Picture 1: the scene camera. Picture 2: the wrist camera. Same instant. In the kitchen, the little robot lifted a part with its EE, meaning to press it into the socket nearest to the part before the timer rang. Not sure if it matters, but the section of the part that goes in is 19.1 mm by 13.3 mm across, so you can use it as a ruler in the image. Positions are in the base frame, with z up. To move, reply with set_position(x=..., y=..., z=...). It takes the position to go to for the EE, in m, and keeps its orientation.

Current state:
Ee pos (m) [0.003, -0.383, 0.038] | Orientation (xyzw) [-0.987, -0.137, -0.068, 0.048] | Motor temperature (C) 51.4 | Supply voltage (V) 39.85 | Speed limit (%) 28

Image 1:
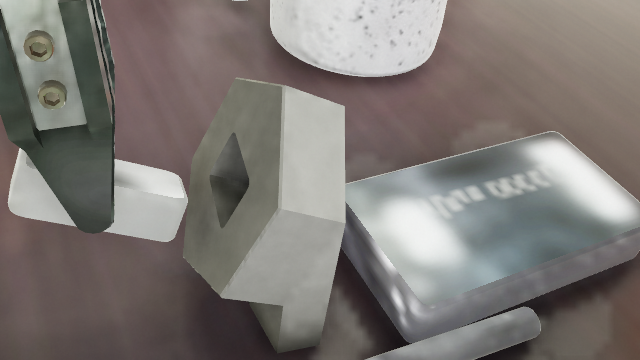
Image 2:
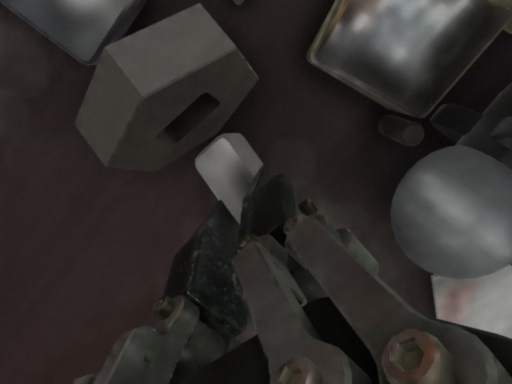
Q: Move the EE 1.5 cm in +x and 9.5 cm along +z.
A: set_position(x=0.018, y=-0.383, z=0.133)
